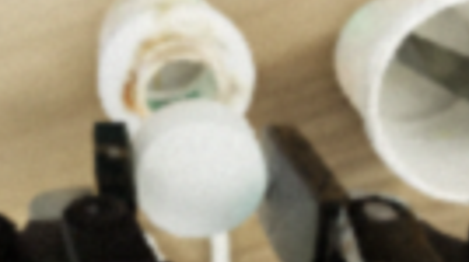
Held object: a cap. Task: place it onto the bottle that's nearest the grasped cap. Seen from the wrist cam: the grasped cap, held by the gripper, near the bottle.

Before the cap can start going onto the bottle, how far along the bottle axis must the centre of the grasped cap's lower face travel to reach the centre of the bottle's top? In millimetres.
Hard to tell from nearly end-on: about 11 to 32 mm. A side view would settle it.
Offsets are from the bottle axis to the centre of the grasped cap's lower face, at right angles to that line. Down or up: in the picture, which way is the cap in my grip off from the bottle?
down
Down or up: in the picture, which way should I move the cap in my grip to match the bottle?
up
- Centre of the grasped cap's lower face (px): [192, 156]
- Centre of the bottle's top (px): [183, 97]
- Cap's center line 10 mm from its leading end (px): [199, 180]
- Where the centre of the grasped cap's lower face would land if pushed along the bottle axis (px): [180, 120]
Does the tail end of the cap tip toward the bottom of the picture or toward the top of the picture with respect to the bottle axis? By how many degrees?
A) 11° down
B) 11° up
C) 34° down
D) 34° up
A
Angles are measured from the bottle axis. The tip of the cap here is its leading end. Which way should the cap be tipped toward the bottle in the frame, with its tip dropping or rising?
dropping
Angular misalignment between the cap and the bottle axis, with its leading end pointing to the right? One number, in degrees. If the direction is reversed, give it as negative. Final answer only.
-3
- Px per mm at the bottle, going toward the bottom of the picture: 3.9
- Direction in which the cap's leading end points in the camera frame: [0.02, -0.38, 0.93]
